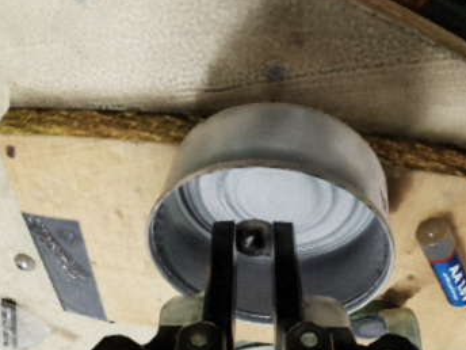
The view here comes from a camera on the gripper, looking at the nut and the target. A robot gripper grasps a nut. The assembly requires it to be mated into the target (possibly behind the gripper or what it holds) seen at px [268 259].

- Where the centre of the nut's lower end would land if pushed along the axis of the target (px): (256, 222)
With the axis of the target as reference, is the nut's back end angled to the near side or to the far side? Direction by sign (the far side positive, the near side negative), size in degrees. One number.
-2
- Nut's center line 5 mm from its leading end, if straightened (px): (252, 247)
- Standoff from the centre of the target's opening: 5.1 mm
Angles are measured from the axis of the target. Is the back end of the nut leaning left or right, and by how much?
Right, 6°
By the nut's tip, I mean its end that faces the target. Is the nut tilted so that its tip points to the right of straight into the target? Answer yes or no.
no
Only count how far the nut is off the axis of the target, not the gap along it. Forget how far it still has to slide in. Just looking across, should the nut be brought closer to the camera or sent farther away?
farther away
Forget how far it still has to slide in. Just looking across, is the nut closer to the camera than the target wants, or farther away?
closer
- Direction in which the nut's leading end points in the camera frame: [-0.03, -0.77, 0.64]
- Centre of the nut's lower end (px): (254, 234)
